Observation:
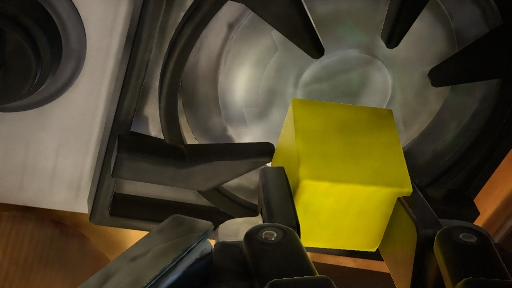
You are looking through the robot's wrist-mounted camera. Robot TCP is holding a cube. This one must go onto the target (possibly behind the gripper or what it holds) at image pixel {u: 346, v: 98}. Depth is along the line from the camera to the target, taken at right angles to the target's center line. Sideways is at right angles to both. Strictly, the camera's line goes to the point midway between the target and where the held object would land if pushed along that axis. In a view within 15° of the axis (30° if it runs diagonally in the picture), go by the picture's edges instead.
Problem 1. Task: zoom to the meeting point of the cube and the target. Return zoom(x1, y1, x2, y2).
zoom(170, 30, 420, 280)
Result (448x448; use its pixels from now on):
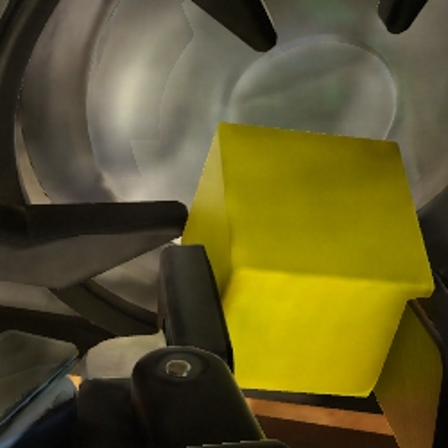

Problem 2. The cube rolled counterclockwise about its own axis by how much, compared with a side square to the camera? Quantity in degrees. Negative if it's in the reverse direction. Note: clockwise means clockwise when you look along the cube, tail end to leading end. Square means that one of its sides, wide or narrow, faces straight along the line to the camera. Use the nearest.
-21

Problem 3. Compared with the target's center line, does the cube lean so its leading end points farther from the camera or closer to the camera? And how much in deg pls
6° closer

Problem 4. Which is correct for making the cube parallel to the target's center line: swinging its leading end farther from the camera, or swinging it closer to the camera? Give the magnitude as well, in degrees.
6° farther

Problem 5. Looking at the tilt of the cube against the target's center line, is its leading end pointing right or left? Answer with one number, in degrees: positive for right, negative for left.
+10

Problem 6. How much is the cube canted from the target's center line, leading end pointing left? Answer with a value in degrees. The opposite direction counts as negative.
-10

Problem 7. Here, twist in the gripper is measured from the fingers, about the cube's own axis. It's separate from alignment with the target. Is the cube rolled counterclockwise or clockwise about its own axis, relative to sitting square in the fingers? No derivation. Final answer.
clockwise
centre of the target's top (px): (315, 122)
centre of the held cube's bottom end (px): (284, 192)
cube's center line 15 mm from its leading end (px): (295, 263)
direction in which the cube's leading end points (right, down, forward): [-0.03, -0.75, 0.66]
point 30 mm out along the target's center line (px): (367, 231)
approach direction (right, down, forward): [-0.15, -0.62, 0.77]
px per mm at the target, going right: 5.8
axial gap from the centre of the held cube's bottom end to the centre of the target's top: 16.0 mm
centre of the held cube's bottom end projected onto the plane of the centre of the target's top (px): (261, 136)
